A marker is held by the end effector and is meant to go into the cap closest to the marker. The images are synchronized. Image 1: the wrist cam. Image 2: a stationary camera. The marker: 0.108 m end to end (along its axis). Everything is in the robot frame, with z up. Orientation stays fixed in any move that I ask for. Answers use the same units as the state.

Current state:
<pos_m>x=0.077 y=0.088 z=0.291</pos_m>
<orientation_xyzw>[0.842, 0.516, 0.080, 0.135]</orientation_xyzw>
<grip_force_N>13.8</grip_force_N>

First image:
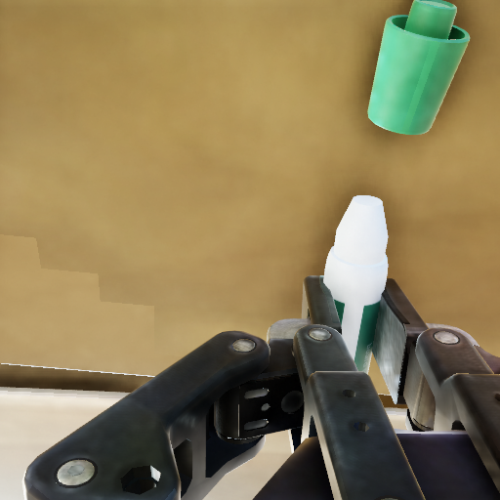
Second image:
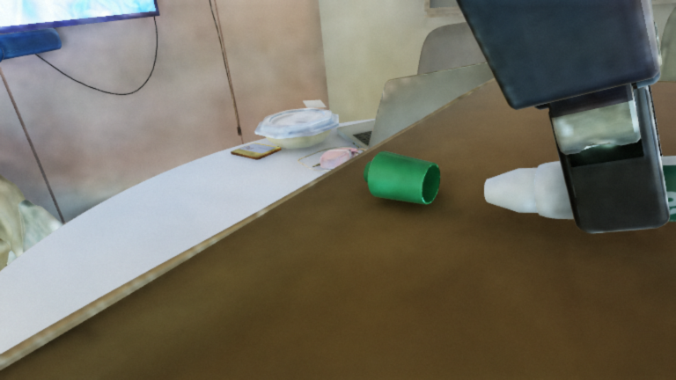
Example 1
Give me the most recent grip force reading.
13.8 N
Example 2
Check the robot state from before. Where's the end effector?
x=0.077 y=0.088 z=0.291
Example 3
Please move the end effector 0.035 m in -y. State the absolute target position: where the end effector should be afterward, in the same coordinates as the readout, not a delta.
x=0.077 y=0.053 z=0.291
